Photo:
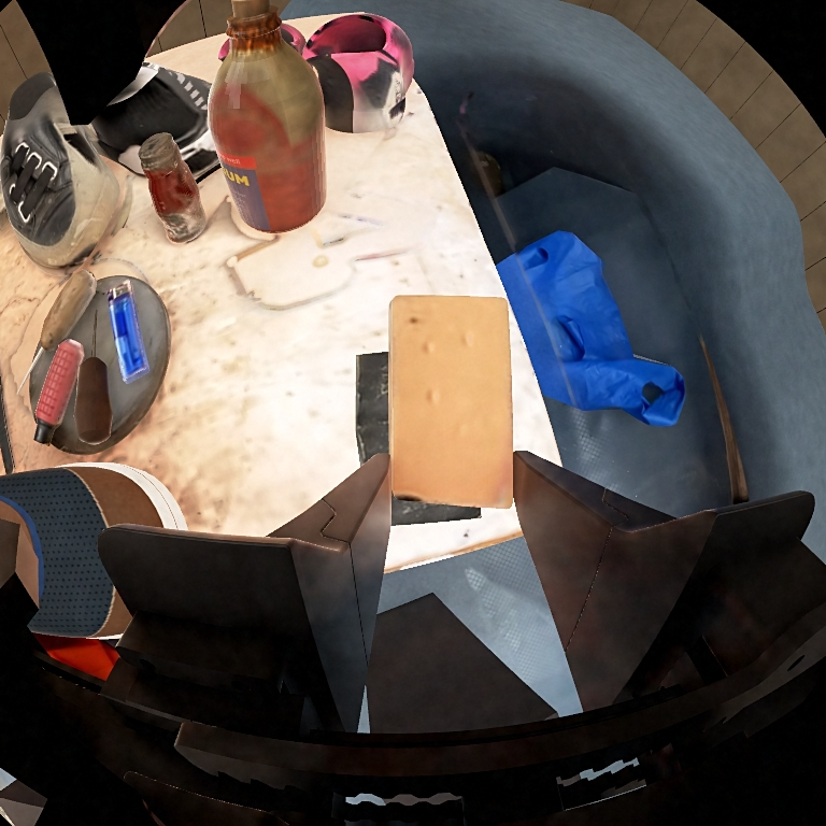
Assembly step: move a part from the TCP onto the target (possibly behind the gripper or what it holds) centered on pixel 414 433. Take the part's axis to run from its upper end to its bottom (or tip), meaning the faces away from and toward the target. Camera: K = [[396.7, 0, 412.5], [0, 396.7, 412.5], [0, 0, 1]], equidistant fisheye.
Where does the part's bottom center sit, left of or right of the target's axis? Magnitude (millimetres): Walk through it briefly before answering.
Bottom at (444, 396), target at (414, 433)
Gap along the axis ≈ 114.0 mm
Pushed straight on, it lands at (401, 450)
Its miss has a component of 12.5 px left
Scale that way ≈ 1.68 px/mm
Offset = 12.5 / 1.68 = 7.4 mm
Answer: left, 7.4 mm
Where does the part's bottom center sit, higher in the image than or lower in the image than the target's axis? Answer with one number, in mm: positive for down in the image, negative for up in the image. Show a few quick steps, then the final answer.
Bottom at (444, 396), target at (414, 433)
Gap along the axis ≈ 114.0 mm
Pushed straight on, it lands at (401, 450)
Its miss has a component of 16.9 px down in the image
Scale that way ≈ 1.67 px/mm
Offset = 16.9 / 1.67 = 10.1 mm
Answer: 10.1
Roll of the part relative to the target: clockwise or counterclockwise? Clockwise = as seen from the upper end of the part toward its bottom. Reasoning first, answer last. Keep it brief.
Across its bottom, its midline runs from (442, 300) to (445, 497)
Matched to the target, that would run from (433, 301) to (455, 496)
So it's rolled about 5° clockwise
Answer: clockwise
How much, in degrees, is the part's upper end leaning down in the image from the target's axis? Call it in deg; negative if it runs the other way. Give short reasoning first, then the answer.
Bottom at (444, 396)
10 mm back along its center line: (449, 392)
If it were straight, that would be at (452, 386)
The difference has a component of 5.5 px down in the image
At about 3.37 px/mm, that's 5.5 / 3.37 = 1.6 mm
Its upper end leans asin(1.6 / 10) = 9° that way, so its bottom points up in the image
Answer: 9
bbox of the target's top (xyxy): [348, 345, 483, 532]
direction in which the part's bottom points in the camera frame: [-0.07, 0.08, 0.99]
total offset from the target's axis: 12.5 mm
